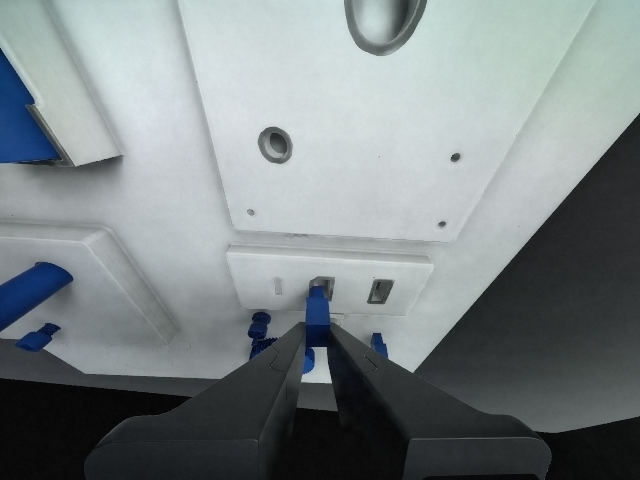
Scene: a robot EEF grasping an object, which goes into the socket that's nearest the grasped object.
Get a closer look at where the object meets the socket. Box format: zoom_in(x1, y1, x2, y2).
zoom_in(260, 250, 360, 350)
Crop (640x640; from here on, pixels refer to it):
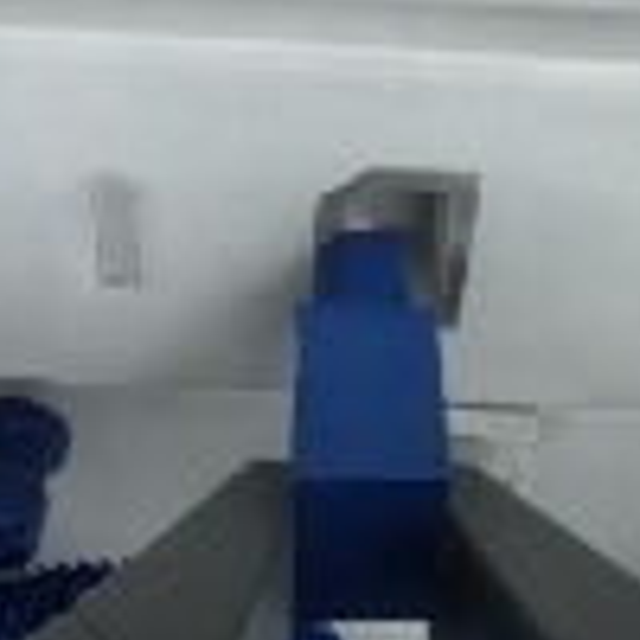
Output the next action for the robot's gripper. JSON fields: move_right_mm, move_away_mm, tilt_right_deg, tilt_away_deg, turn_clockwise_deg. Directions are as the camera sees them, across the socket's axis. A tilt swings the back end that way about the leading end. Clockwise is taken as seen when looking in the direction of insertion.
{"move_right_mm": 3.4, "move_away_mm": -3.8, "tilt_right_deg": -3, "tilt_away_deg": 2, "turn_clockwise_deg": 0}
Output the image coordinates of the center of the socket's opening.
(392, 252)
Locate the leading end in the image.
(357, 290)
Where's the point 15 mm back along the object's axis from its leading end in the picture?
(360, 425)
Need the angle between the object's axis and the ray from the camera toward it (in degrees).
50
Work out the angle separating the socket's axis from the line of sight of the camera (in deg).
50
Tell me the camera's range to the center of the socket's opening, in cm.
12.2 cm
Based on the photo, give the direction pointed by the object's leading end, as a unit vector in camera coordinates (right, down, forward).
[-0.04, -0.55, 0.83]
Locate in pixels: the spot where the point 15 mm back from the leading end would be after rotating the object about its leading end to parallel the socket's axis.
(351, 429)
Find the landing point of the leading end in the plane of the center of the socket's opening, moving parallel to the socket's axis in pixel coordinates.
(357, 277)
